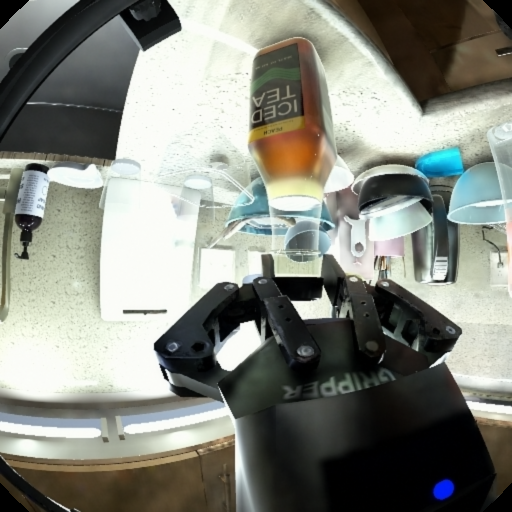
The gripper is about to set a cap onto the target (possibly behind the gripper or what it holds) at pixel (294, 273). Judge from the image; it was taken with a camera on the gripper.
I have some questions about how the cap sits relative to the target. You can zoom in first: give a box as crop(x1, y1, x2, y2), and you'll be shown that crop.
crop(240, 220, 350, 330)
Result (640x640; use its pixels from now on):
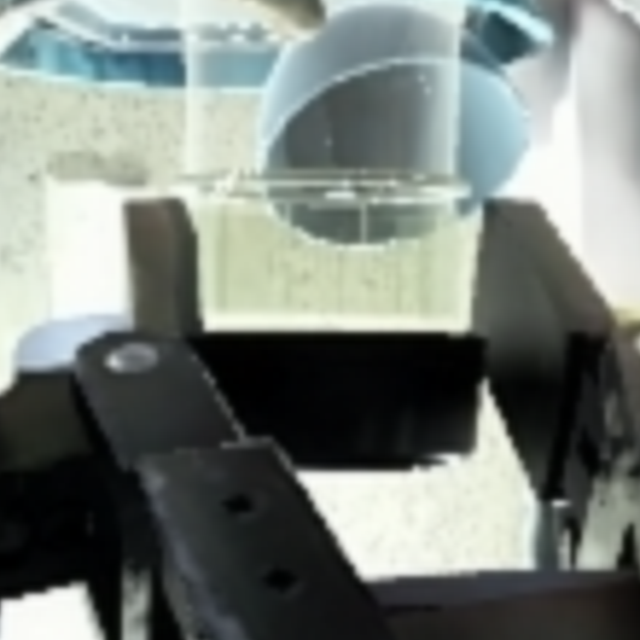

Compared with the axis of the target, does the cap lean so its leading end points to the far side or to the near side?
Far side
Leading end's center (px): x=328, y=335
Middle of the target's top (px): x=315, y=313
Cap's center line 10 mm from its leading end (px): x=327, y=415
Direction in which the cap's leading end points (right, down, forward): [0.03, -0.99, 0.12]
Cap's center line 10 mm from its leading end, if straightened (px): x=326, y=415
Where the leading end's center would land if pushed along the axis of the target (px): x=329, y=314
